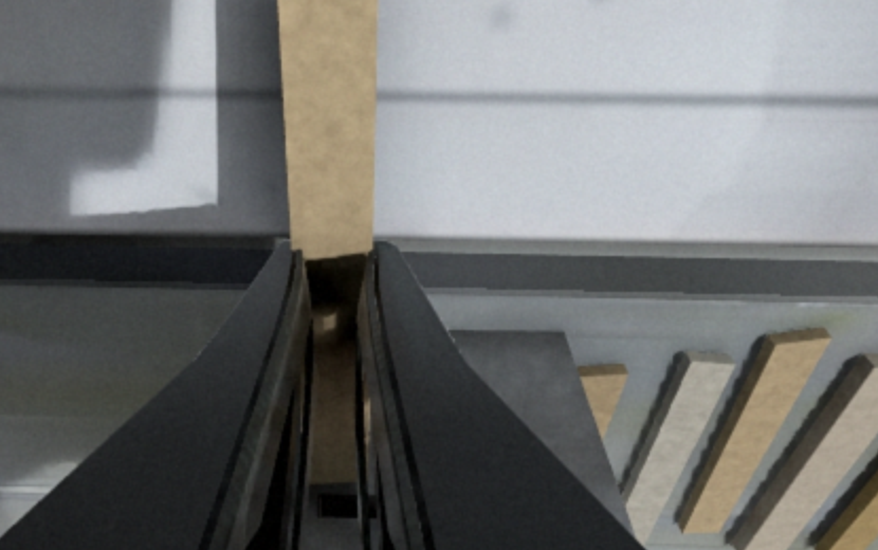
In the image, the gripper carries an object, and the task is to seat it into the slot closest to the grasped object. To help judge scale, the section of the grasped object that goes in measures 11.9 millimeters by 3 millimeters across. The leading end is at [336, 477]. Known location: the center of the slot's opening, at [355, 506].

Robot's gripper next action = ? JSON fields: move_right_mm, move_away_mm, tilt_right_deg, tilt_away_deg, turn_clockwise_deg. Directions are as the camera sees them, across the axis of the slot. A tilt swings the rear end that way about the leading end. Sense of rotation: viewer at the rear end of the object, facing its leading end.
{"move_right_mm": 3.3, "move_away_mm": -3.6, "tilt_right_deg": 0, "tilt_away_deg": -10, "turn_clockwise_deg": 0}
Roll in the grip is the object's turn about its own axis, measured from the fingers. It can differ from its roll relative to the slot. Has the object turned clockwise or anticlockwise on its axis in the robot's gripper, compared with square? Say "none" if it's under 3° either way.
none
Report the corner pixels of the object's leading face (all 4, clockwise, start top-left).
[305, 469], [367, 470], [368, 485], [303, 484]
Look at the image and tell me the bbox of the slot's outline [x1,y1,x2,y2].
[319, 494, 390, 518]
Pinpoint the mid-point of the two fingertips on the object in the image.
[332, 275]
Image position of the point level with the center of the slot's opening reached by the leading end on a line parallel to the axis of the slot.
[336, 484]
